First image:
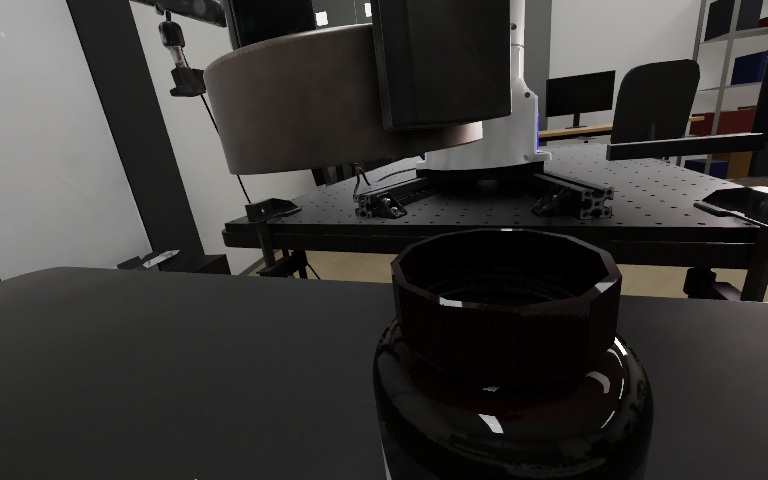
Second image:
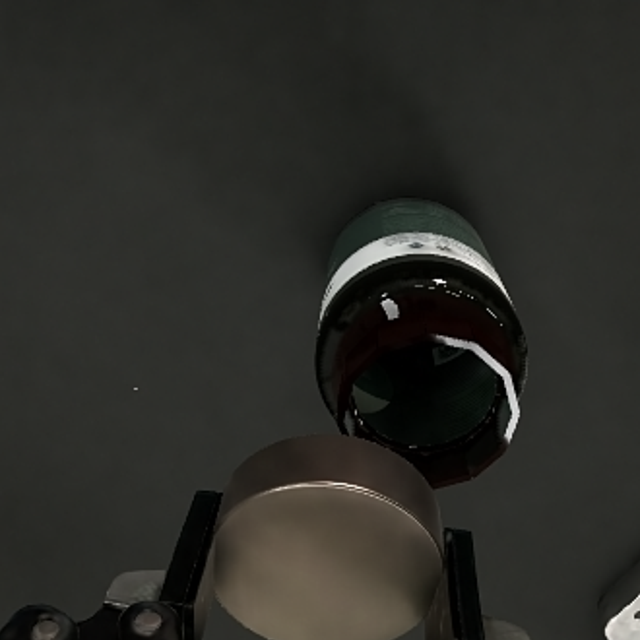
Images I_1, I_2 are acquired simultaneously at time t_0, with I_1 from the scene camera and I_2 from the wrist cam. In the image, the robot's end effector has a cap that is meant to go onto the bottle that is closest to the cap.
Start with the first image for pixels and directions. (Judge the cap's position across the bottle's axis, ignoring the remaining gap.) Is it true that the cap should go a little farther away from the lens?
No
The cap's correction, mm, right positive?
29.1 mm
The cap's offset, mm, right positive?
-29.1 mm
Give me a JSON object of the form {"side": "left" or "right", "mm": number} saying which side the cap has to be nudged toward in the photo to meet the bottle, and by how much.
{"side": "right", "mm": 29.1}
